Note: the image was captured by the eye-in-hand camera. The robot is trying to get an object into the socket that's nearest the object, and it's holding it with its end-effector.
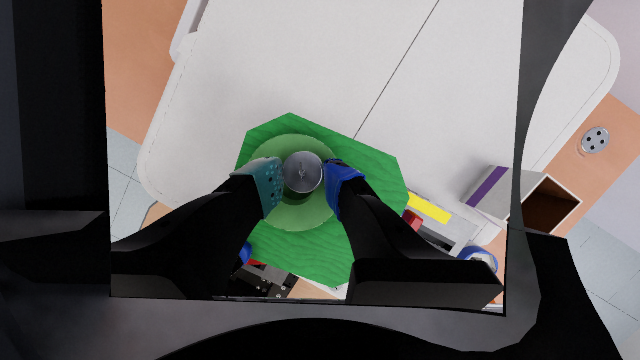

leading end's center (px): (304, 169)
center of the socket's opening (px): (293, 185)
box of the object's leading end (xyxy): [286, 151, 323, 188]
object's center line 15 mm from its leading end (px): (302, 172)
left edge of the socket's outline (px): (272, 184)
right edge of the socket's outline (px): (315, 185)
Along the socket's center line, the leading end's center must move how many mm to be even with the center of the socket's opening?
Hard to tell from this far: roughly 0 to 5 mm. A closer look would help.
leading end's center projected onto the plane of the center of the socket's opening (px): (305, 169)
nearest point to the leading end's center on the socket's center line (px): (293, 185)
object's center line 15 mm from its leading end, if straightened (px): (302, 173)
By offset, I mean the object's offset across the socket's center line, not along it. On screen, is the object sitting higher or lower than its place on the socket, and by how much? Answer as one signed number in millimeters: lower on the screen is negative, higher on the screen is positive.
+10.7 mm
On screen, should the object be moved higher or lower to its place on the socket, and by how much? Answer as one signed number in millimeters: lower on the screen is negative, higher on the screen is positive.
-10.7 mm
